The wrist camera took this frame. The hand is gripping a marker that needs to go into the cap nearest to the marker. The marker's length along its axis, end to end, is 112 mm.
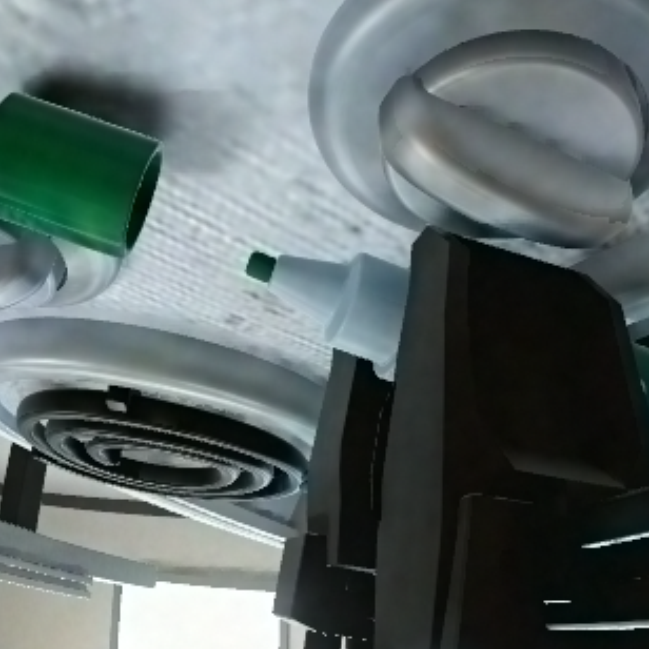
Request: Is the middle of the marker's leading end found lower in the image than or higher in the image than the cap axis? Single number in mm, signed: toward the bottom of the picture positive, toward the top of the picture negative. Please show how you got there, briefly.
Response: Leading end at (248, 261), cap at (143, 200)
Gap along the axis ≈ 16.4 mm
Pushed straight in, it lands at (132, 223)
Its miss has a component of 25.7 px toward the bottom of the picture
Scale that way ≈ 7.49 px/mm
Offset = 25.7 / 7.49 = 3.4 mm
So: 3.4
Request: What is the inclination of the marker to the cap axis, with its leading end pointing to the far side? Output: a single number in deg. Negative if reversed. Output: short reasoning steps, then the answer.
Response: If it were straight, the marker would be seen about 92° from end-on
It's seen about 90° from end-on
Its tail end leans 92 - 90 = 2° to the near side, so its leading end points to the far side
So: 2
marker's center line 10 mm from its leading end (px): (317, 288)
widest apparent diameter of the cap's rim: 103 px
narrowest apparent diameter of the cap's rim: 15 px
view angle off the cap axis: 81°
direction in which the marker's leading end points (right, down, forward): [-0.90, -0.36, -0.25]
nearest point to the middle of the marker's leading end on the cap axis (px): (254, 237)
